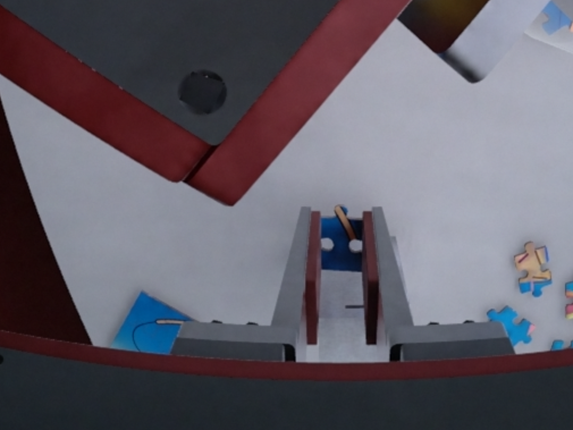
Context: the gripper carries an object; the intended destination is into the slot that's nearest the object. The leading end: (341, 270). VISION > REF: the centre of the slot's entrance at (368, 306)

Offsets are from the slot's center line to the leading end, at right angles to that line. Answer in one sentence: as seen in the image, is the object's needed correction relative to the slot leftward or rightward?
Its needed correction is rightward.
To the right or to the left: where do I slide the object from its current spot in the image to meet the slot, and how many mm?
To the right, 9.1 mm
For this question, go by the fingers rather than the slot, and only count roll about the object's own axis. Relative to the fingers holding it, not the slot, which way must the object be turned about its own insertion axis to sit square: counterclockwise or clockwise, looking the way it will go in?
Counterclockwise
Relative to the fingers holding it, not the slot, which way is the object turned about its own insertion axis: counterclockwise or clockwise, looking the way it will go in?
Clockwise
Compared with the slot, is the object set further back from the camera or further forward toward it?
Further back
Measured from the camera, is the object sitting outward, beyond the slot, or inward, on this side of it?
Outward
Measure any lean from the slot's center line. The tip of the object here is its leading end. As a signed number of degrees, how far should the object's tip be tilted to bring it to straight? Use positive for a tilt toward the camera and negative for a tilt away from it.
+3°
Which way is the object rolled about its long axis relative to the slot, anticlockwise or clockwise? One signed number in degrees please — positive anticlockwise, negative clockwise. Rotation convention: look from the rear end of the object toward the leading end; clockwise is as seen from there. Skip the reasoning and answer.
-8
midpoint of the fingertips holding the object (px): (341, 240)
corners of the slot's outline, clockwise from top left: (345, 305), (392, 303), (392, 307), (345, 308)
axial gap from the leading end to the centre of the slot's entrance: 9.8 mm
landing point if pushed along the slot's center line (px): (341, 294)
